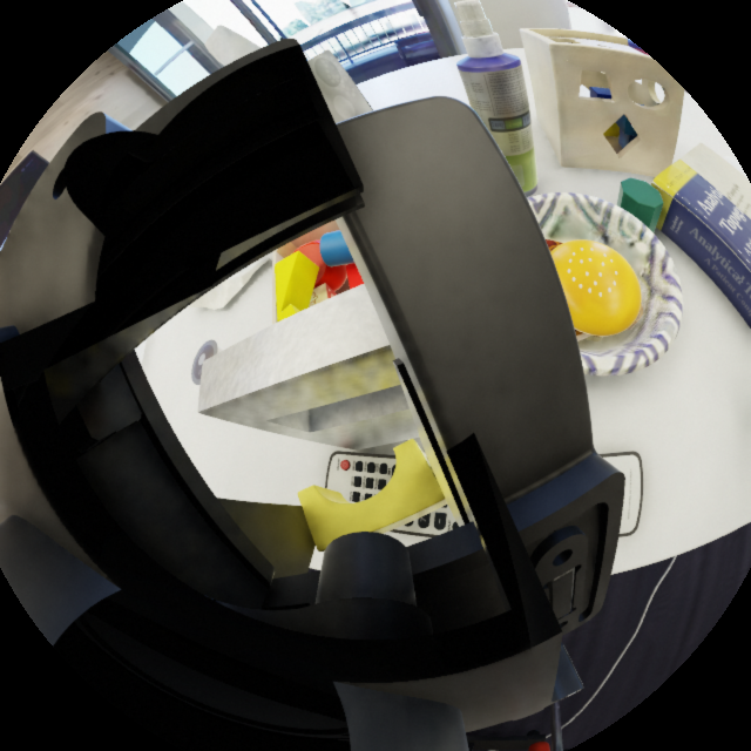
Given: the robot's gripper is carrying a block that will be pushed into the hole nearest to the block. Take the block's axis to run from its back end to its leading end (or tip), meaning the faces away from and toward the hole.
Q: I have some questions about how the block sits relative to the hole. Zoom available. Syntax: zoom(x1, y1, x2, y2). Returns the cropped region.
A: zoom(220, 340, 490, 610)
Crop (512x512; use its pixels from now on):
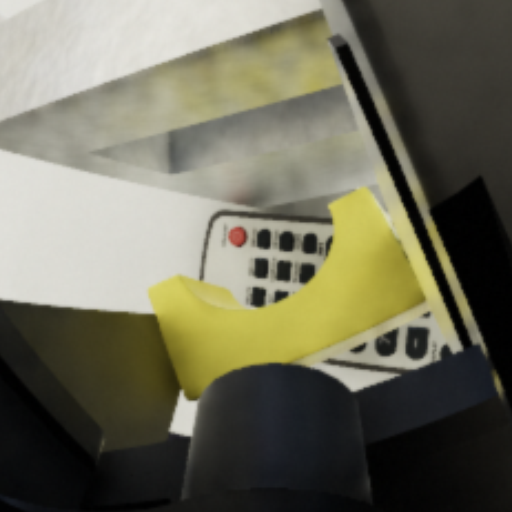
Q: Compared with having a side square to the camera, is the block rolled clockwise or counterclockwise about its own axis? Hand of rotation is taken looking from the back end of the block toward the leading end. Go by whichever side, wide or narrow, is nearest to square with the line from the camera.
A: counterclockwise
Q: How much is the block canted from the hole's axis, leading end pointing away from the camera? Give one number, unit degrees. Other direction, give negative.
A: 14
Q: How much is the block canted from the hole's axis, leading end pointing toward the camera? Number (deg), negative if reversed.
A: -14
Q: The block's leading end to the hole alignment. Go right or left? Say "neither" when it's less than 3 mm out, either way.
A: left
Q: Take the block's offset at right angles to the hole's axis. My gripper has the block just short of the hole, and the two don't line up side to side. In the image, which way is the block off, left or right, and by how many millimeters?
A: Right, 4.8 mm
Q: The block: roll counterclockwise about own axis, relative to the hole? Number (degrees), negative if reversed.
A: -8
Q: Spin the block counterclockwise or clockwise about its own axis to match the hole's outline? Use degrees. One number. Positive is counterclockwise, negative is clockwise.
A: 8
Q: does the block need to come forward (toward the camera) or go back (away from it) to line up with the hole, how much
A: forward, 24.1 mm
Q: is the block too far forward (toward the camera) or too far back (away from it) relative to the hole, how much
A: too far back, 24.1 mm
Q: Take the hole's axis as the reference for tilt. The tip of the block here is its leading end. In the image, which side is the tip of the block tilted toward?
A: Left
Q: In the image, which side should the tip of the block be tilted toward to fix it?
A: Right
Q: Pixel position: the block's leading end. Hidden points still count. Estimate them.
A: (271, 250)
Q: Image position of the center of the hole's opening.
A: (238, 139)
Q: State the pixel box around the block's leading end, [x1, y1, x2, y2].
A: [144, 181, 386, 300]
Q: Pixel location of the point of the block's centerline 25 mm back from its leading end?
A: (308, 342)
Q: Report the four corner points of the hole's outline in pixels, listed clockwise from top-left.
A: (86, 152), (345, 81), (392, 121), (170, 175)
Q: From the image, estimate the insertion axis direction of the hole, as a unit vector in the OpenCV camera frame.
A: [-0.13, -0.91, 0.39]
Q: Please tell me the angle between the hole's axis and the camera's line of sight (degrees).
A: 74°
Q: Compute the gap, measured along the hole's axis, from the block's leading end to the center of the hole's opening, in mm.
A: 23.1 mm
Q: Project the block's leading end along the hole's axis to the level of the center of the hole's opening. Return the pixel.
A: (261, 162)
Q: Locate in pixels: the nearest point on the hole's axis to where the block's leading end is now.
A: (249, 244)
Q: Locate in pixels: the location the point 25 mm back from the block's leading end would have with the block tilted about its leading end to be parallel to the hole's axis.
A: (283, 348)
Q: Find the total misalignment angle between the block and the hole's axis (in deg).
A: 19°
